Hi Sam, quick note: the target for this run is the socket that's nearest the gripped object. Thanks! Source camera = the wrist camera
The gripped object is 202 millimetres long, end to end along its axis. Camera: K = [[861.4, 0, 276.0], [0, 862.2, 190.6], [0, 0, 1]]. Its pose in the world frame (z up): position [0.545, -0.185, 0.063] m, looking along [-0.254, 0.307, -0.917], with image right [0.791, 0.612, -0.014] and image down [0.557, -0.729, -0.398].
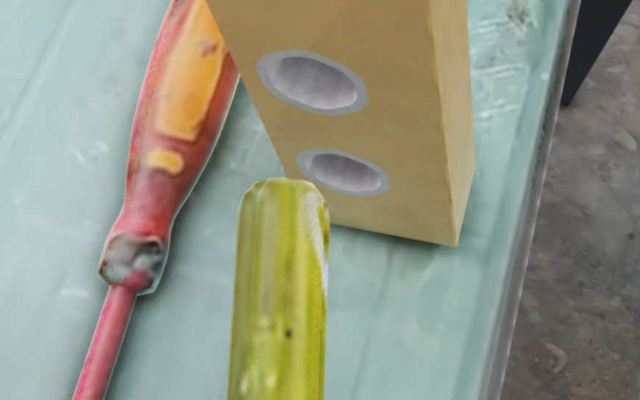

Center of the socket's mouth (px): [311, 84]
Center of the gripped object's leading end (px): [284, 186]
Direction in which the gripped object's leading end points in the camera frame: [0.04, -0.96, 0.28]
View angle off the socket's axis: 60.4°
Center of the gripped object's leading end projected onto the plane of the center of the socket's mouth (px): [324, 66]
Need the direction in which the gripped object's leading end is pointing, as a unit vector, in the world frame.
[-0.57, 0.81, 0.13]
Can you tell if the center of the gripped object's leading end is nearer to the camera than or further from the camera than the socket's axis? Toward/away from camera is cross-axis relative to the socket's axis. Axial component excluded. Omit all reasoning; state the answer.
Nearer
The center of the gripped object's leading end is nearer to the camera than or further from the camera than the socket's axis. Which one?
Nearer
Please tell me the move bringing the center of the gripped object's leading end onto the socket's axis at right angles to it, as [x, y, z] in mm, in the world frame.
[-2.5, -0.9, -8.8]
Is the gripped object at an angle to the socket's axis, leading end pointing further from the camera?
No
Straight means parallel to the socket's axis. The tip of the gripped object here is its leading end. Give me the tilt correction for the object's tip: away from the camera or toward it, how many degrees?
Away from the camera, 5.4°
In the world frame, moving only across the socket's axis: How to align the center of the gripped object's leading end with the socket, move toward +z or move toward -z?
-z
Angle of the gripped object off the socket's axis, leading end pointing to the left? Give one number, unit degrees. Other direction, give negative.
15.2
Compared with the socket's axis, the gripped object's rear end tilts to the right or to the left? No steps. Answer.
Right
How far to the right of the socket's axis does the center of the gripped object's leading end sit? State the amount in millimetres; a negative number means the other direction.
1.4
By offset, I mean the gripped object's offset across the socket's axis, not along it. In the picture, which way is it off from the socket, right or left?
right
